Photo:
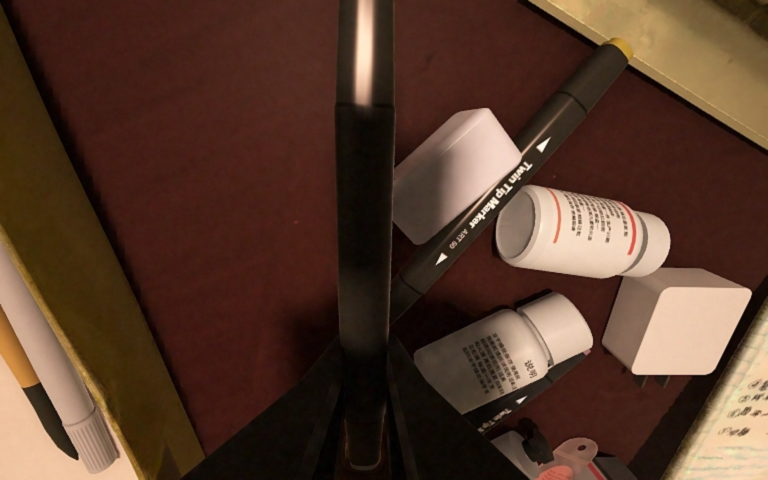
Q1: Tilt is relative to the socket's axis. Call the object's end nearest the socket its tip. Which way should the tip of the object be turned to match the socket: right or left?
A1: Left
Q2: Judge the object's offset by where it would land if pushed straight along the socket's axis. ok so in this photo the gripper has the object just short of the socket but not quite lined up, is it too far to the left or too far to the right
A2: too far to the right
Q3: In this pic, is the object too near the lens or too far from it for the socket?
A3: Too near
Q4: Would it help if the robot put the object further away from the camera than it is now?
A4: Yes
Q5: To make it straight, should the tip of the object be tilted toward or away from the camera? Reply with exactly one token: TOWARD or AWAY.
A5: TOWARD
